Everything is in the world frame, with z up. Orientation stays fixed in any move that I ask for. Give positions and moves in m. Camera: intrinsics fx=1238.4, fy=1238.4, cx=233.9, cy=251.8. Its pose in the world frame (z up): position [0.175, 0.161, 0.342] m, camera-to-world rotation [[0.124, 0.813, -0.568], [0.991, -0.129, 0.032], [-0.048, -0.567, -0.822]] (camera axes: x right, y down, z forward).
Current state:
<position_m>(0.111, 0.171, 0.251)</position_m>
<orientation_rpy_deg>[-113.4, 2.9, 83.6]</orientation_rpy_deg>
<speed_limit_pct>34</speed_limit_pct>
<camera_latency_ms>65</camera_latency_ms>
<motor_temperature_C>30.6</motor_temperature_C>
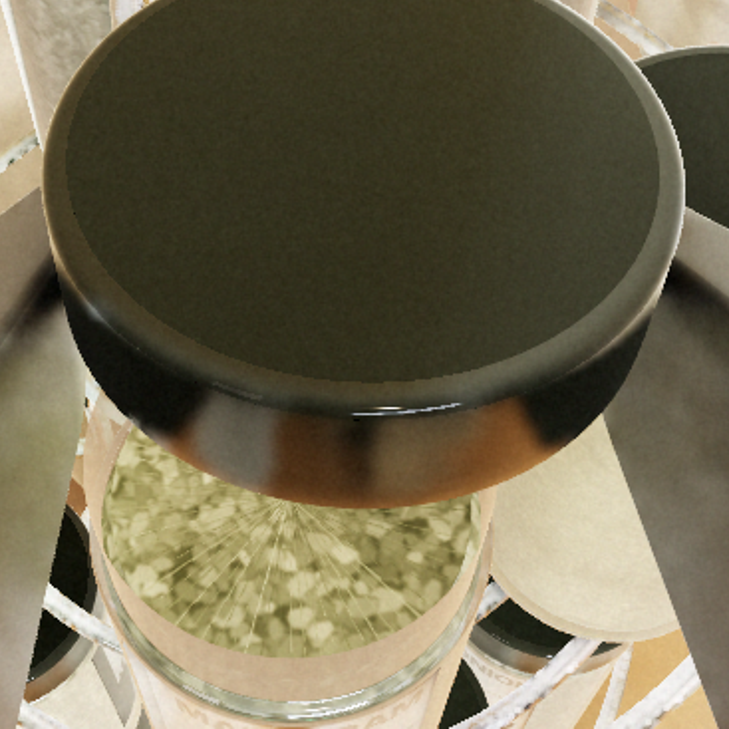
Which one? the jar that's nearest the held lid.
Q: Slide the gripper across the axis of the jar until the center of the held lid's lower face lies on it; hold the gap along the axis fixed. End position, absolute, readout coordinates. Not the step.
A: (0.112, 0.166, 0.251)
